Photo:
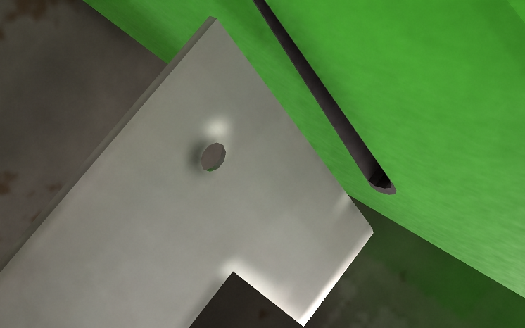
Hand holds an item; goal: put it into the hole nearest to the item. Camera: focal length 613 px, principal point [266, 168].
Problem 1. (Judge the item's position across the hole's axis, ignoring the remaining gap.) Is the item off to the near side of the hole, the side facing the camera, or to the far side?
near

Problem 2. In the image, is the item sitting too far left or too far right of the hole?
Right

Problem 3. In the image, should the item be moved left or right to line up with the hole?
Left

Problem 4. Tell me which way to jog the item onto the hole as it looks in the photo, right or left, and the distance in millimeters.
Left, 1.8 millimeters
